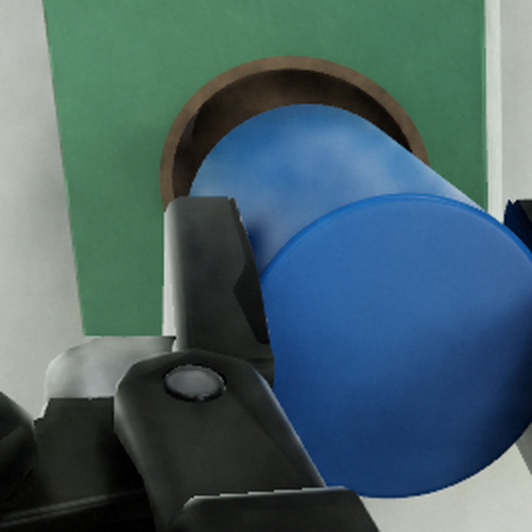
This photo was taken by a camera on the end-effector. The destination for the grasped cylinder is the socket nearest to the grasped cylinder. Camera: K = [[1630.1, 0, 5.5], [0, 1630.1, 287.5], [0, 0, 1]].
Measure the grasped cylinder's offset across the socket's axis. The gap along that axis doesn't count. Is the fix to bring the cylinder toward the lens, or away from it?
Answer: Away from the lens, 2.5 mm.

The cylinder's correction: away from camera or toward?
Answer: Away from the camera.

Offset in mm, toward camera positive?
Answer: 2.5 mm

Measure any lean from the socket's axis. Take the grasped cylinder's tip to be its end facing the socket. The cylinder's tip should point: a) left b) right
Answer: b

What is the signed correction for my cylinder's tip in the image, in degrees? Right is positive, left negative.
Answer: 12°

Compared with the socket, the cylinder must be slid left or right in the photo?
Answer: Left

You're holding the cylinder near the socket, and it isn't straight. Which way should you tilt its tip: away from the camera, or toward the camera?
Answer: toward
